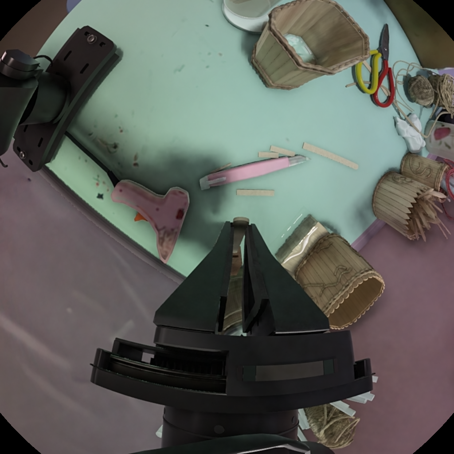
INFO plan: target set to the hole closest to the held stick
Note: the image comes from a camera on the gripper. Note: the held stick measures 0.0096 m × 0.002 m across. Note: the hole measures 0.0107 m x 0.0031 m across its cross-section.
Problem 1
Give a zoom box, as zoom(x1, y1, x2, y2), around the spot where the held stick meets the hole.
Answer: zoom(180, 190, 280, 290)
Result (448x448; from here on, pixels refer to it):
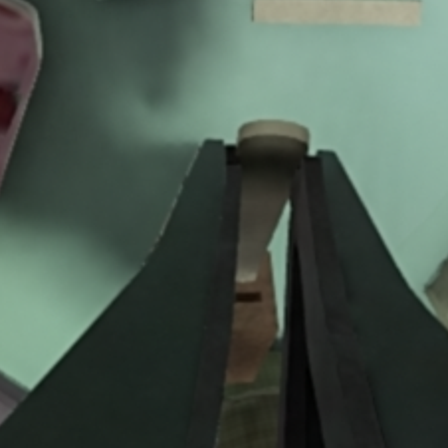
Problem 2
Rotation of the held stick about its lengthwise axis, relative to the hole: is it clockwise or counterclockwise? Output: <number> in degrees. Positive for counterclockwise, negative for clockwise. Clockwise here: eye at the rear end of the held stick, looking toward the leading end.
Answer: -7
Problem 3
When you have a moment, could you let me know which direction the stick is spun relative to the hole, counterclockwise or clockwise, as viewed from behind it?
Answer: Clockwise
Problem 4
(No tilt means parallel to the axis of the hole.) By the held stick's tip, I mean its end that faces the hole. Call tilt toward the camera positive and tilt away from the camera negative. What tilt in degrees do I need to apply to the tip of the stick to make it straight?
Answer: +15°
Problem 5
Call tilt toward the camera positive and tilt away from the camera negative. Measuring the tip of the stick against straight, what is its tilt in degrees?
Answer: -15°
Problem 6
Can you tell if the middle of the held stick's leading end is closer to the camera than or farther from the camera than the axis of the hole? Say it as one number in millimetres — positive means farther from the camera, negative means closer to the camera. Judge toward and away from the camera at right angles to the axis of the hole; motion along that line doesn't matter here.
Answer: -5.8
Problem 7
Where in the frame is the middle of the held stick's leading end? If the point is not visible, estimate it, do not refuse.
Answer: (234, 277)
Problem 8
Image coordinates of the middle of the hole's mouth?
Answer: (242, 297)
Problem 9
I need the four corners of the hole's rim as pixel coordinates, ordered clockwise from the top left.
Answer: (222, 292), (261, 291), (262, 302), (223, 303)
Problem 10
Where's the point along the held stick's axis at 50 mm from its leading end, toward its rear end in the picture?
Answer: (247, 233)
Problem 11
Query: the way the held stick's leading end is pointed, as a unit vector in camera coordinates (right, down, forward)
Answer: [-0.02, 0.29, 0.96]
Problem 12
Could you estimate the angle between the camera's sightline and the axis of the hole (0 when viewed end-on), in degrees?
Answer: 25°
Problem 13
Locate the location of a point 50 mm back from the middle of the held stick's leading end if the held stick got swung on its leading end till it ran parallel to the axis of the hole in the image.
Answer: (268, 174)
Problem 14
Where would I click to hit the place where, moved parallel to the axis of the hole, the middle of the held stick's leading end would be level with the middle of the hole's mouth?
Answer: (223, 311)
